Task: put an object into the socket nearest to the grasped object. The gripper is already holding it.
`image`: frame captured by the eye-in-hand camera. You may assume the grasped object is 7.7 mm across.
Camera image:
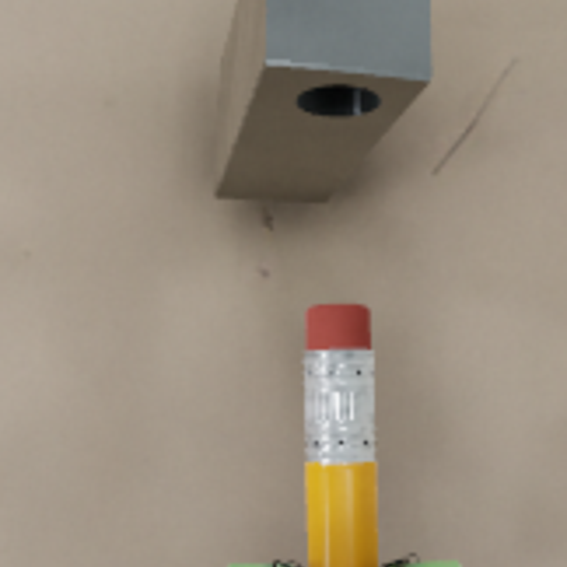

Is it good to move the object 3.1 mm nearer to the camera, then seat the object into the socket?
No. That move goes the wrong way. Swing the object's back end 3° nearer to the camera, pivoting on its leading end. Move the object 3.1 mm further from the camera. Then slide it straight in.
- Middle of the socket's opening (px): (338, 101)
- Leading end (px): (337, 306)
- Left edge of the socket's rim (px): (295, 102)
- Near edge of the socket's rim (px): (338, 85)
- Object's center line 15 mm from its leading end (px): (340, 445)
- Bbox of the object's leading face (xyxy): [305, 302, 369, 310]
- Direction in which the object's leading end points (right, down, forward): [-0.02, -1.00, -0.03]
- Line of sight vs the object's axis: 83°
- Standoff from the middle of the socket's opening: 25.0 mm
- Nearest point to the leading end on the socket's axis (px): (337, 310)
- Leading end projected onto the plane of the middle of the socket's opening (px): (338, 91)
